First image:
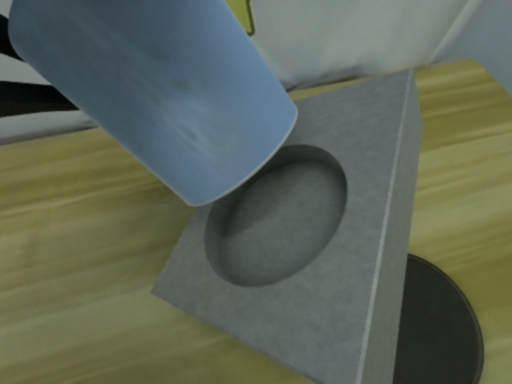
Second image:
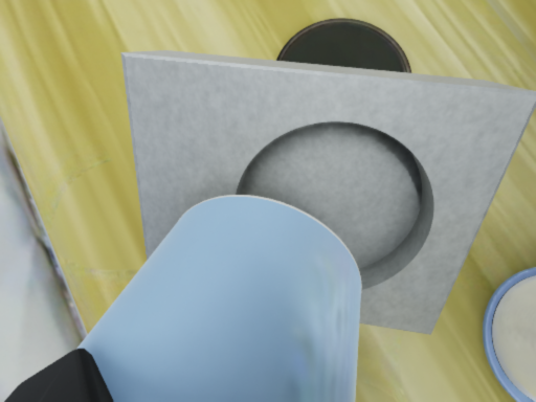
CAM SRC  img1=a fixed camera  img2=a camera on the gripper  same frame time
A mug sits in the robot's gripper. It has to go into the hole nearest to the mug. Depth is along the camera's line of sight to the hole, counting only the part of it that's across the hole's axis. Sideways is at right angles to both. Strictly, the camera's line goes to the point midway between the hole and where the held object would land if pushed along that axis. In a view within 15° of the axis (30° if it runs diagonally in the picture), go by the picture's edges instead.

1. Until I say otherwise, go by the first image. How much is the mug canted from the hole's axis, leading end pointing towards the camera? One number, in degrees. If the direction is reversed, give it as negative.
12

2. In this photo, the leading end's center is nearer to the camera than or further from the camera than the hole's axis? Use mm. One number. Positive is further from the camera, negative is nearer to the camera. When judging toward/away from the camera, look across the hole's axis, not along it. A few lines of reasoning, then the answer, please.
The first image: leading end at (237, 152), hole at (265, 205)
The second image: leading end at (261, 273), hole at (329, 219)
Let g be the gap along the axis, d the offset away from the first image's camera, and s the offset to the right in the first image
s ≈ 8.4 mm
In the first image it looks 32.7 mm out along the axis: 0.74 g + 0.67 d - 0.03 s = 32.7
In the second image it looks -29.7 mm across the axis (right is positive): -0.74 d - 0.67 s = -29.7
Solving: g = 15.1 mm, d = 32.5 mm
Answer: 32.5
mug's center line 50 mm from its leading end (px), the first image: (171, 77)
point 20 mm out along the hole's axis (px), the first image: (243, 182)
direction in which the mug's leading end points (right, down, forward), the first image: [0.61, 0.65, 0.45]
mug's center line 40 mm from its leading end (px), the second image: (225, 367)
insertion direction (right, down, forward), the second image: [0.13, -0.45, 0.88]
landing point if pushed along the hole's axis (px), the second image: (266, 252)
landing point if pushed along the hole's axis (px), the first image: (252, 168)

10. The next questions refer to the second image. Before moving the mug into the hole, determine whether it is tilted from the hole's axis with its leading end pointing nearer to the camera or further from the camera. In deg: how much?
nearer, 9°
